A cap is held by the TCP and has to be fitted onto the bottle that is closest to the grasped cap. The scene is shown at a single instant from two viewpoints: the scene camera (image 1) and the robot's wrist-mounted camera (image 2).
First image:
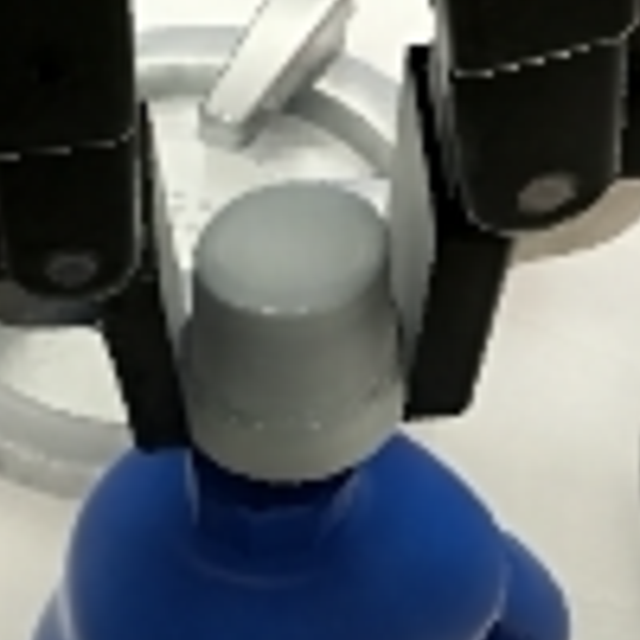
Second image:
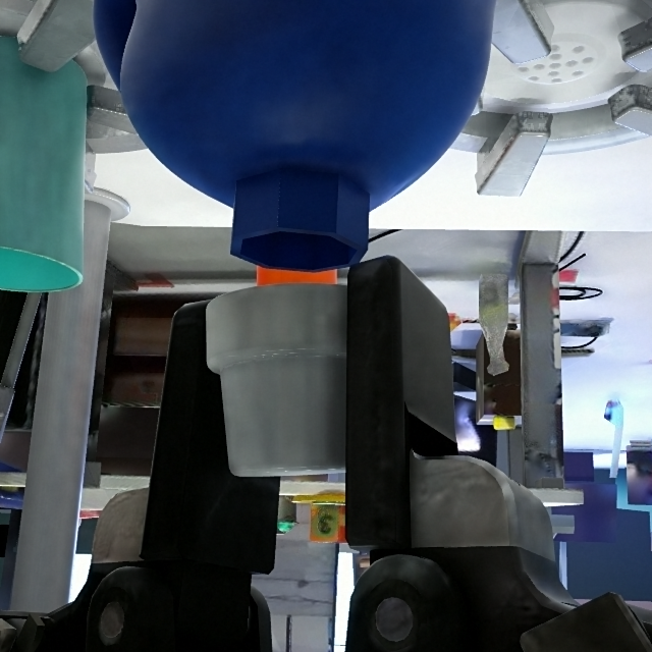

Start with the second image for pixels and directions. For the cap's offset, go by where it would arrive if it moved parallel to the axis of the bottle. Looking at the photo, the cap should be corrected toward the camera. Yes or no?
Yes

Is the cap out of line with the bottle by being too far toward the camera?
No

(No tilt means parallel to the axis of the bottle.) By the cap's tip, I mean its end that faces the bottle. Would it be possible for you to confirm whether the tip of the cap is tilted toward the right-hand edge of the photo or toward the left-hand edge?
It is tilted toward the left-hand edge.

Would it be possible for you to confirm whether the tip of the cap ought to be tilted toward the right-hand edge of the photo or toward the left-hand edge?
It ought to be tilted toward the right-hand edge.
